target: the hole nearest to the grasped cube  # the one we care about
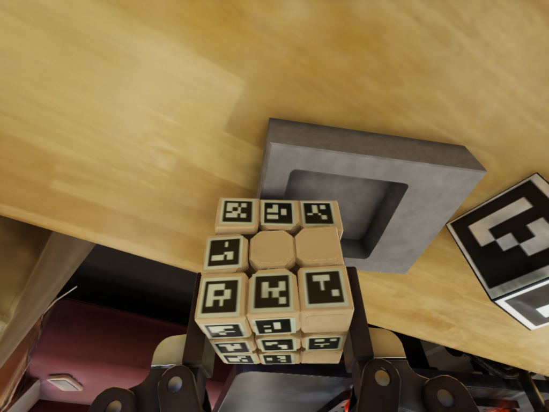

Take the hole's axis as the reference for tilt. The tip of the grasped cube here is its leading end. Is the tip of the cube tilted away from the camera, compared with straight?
No

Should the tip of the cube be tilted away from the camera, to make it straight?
Yes

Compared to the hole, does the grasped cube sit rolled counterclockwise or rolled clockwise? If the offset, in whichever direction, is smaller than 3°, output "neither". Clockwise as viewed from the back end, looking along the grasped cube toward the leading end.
counterclockwise

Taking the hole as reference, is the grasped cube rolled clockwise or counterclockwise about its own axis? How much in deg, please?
counterclockwise, 7°

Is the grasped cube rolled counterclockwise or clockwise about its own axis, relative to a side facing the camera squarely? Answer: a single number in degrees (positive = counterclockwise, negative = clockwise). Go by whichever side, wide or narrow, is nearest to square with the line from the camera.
-5
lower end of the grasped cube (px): x=277, y=234
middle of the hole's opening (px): x=334, y=220
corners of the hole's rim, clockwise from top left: x=290, y=168, x=413, y=183, x=367, y=259, x=270, y=251
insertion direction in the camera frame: [-0.03, -0.68, 0.73]
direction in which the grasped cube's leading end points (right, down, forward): [-0.02, -0.73, 0.69]
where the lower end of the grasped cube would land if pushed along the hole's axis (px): x=276, y=228
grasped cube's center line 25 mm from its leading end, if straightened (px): x=278, y=274
